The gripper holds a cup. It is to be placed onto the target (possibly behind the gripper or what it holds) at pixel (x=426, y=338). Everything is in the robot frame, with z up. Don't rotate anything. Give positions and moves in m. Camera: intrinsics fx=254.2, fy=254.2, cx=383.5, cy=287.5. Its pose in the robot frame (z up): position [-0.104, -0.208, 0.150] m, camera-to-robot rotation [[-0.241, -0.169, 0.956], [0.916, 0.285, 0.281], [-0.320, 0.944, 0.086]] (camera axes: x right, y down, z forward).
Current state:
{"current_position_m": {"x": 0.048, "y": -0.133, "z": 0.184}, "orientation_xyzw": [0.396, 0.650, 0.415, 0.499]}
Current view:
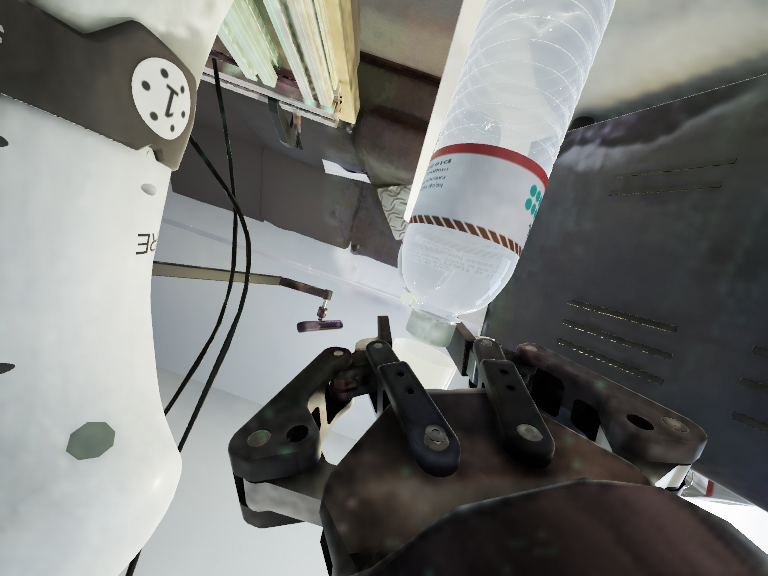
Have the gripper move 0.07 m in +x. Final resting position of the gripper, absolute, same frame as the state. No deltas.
{"x": 0.118, "y": -0.133, "z": 0.184}
